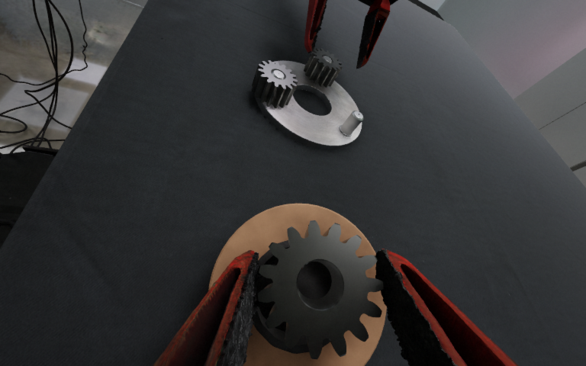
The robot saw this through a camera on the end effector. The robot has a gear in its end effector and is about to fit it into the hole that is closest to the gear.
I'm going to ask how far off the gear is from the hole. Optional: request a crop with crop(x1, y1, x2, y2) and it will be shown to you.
crop(160, 146, 380, 366)
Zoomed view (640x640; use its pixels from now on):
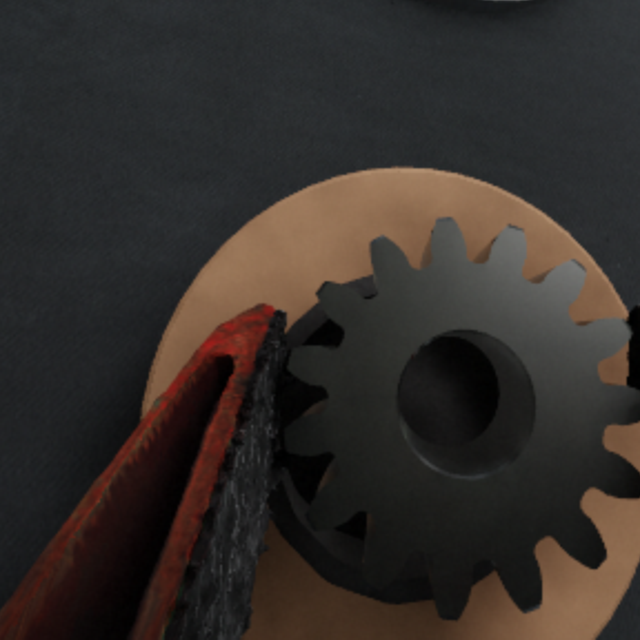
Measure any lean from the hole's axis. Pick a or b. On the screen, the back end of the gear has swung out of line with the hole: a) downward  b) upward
b
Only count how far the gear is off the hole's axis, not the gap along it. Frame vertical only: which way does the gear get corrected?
Toward the bottom
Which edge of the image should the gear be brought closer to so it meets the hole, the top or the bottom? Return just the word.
bottom
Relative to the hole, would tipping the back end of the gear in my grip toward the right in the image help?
Yes
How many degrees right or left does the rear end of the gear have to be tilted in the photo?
7° right.
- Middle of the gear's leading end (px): (447, 389)
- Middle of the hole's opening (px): (410, 426)
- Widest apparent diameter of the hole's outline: 290 px
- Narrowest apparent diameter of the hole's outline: 263 px
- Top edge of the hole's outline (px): (409, 287)
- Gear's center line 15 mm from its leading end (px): (457, 396)
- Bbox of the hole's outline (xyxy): [275, 287, 540, 577]
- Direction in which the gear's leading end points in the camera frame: [0.00, 0.32, 0.95]
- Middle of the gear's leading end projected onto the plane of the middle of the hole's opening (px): (432, 380)
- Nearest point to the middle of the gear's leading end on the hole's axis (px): (423, 440)
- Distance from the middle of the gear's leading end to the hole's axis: 7.7 mm
